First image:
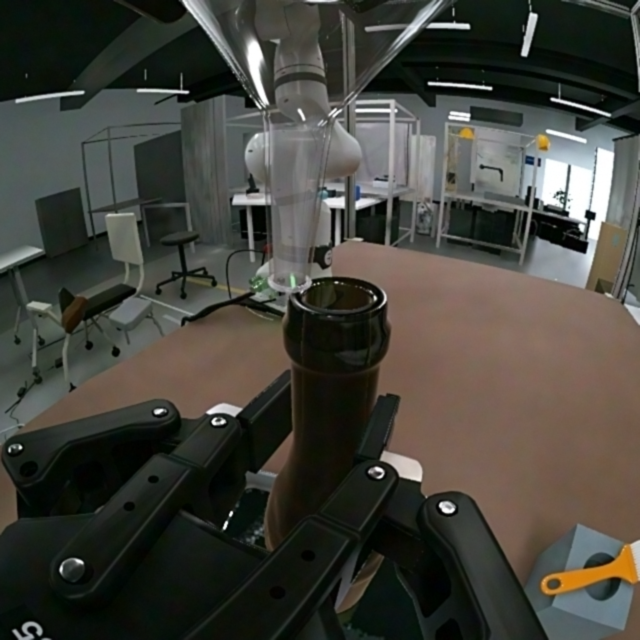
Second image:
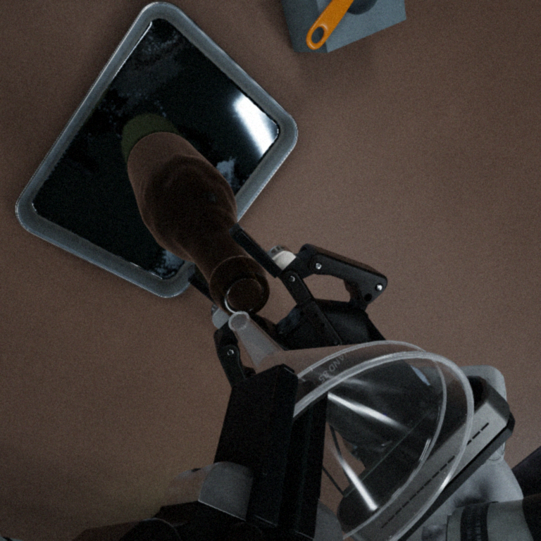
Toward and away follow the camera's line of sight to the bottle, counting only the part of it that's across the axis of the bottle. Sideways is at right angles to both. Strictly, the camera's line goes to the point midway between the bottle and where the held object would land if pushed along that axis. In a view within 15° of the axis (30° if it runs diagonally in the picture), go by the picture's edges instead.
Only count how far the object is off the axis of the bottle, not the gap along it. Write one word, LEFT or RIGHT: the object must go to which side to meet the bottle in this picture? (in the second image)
RIGHT

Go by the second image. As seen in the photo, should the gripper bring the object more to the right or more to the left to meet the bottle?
It should bring it more to the right.

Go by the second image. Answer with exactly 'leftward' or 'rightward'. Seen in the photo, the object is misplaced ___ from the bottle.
leftward

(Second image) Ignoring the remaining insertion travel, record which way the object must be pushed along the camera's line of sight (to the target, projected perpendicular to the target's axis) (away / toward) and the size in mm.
Toward, 9.2 mm

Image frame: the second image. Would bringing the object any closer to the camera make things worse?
No

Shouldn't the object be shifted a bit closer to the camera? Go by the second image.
Yes

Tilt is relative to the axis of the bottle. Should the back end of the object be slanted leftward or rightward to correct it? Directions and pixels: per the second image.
It should be slanted leftward.
